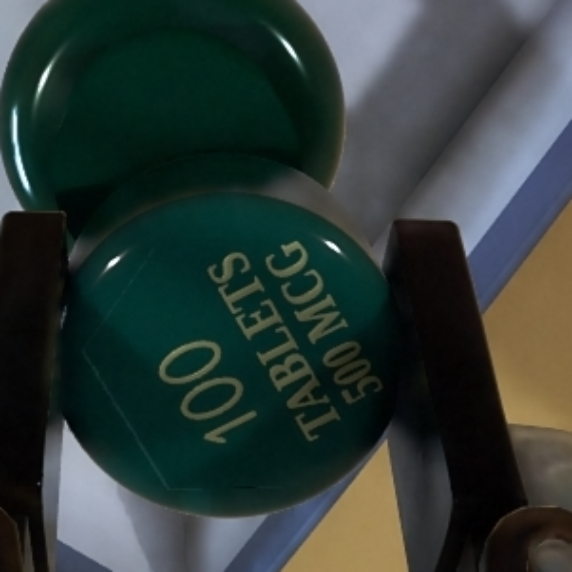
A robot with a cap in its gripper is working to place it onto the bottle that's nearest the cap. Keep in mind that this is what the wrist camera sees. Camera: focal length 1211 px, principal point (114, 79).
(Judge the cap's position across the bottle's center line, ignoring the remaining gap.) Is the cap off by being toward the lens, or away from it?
Away from the lens, 17.0 mm.
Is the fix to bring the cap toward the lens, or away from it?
Toward the lens, 17.0 mm.
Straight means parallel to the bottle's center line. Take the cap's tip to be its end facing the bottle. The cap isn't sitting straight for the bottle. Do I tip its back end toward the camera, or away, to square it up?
Toward
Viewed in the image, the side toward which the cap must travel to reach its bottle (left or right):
Left
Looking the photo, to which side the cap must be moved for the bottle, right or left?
Left
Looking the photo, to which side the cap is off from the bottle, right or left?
Right
